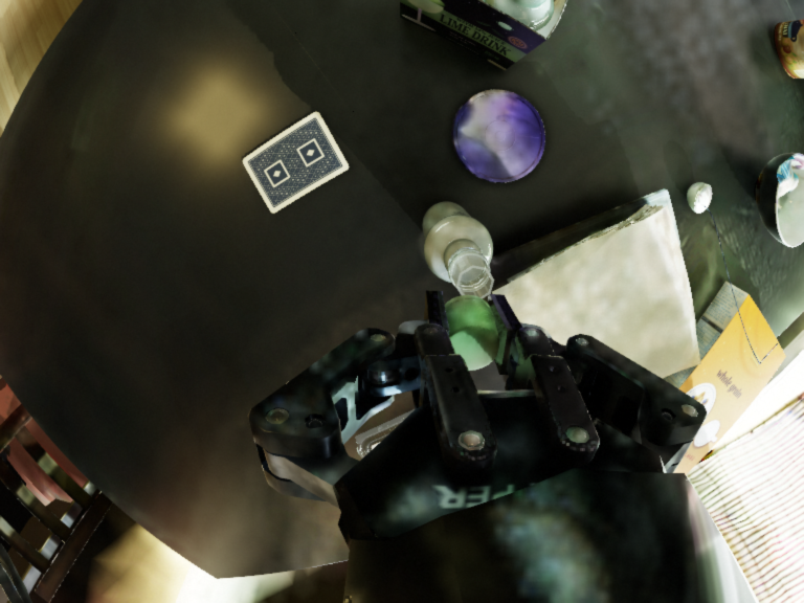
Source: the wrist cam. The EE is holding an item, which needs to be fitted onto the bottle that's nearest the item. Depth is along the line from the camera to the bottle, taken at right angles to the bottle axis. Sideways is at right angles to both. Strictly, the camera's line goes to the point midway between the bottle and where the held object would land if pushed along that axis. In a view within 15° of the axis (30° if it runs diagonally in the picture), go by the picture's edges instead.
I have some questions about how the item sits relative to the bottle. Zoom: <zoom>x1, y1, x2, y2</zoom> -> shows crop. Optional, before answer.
<zoom>360, 240, 500, 380</zoom>
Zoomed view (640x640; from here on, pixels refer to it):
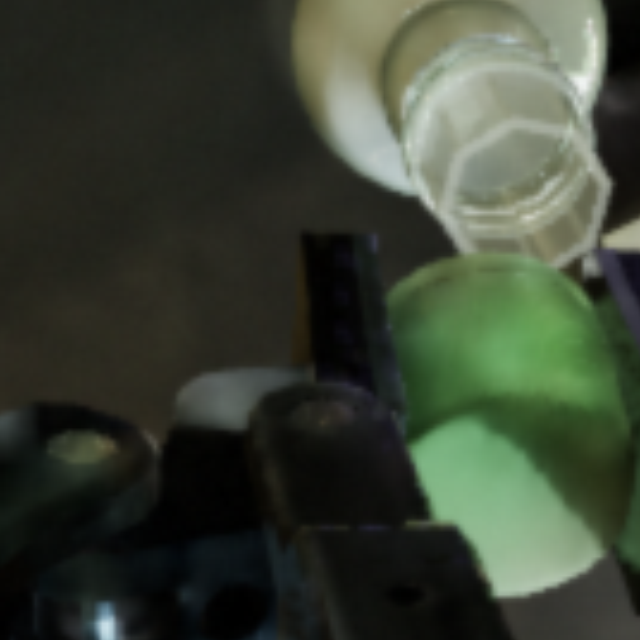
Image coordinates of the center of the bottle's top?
(525, 200)
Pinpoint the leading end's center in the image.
(480, 354)
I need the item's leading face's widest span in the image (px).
246
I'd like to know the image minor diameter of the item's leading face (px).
195
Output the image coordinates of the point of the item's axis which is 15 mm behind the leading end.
(497, 449)
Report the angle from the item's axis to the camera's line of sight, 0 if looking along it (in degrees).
37
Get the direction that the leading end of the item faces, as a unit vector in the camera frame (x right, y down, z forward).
[0.03, -0.56, 0.83]
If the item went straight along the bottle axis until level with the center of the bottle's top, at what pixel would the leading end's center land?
(445, 246)
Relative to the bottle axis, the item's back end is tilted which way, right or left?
left
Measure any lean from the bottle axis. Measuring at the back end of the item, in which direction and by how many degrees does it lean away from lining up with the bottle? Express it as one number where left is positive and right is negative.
+5°
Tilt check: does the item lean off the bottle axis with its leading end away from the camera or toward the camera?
toward
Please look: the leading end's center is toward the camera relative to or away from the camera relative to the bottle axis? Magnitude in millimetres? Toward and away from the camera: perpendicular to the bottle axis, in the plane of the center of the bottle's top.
1.6 mm away
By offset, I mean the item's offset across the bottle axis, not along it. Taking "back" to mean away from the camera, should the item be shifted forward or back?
forward
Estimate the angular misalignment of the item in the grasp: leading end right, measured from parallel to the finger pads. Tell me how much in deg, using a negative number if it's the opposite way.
0
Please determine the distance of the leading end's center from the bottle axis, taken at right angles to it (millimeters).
10.8
